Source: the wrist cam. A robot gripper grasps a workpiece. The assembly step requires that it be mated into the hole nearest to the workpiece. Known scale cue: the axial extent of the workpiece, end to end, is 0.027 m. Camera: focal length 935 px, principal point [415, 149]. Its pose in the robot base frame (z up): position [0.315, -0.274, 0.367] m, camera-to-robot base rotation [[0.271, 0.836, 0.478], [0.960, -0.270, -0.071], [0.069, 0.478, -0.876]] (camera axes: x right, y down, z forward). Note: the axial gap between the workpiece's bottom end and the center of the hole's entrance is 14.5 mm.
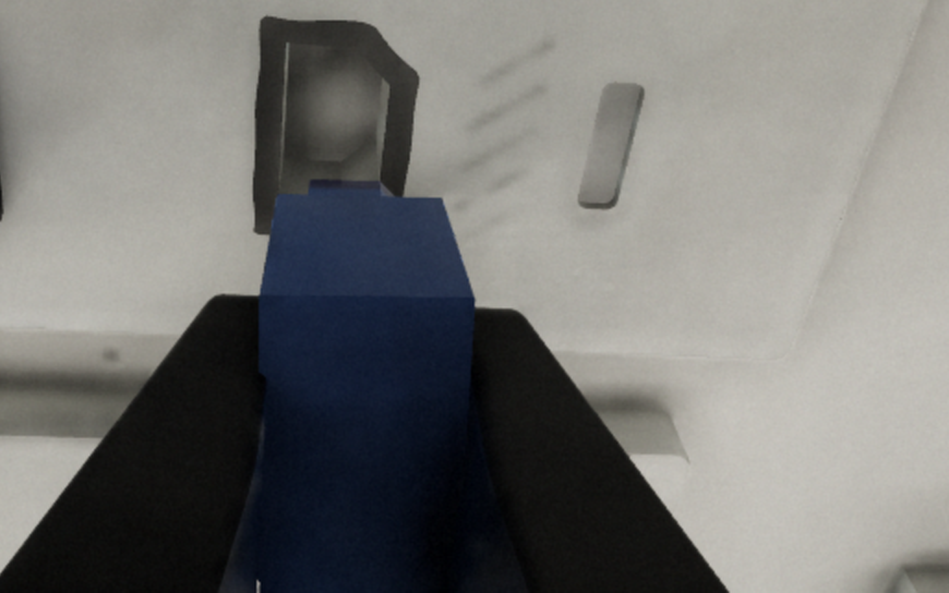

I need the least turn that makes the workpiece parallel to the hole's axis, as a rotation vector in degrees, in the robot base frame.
[4, 12, 0]
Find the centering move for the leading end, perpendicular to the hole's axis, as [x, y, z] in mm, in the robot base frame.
[-5.9, 0.0, 0.0]
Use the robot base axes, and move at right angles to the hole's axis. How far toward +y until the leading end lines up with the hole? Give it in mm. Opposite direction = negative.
0
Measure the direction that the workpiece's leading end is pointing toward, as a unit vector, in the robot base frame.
[0.20, -0.07, -0.98]
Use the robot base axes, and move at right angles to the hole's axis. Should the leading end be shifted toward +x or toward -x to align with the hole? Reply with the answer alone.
-x
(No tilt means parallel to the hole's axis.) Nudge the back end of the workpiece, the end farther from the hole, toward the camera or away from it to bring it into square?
Away from it
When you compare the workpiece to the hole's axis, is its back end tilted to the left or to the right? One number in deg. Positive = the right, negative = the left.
0
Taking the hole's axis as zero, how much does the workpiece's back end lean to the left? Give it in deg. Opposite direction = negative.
0
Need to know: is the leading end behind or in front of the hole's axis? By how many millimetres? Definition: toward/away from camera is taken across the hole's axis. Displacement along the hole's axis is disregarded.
behind, 6 mm
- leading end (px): [353, 274]
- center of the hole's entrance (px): [333, 136]
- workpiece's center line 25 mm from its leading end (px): [361, 444]
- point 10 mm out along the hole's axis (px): [332, 190]
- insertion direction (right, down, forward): [-0.07, -0.48, 0.88]
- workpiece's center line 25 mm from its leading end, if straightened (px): [358, 514]
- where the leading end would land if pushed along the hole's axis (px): [352, 186]
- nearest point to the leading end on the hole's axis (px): [332, 218]
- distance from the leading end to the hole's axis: 6 mm
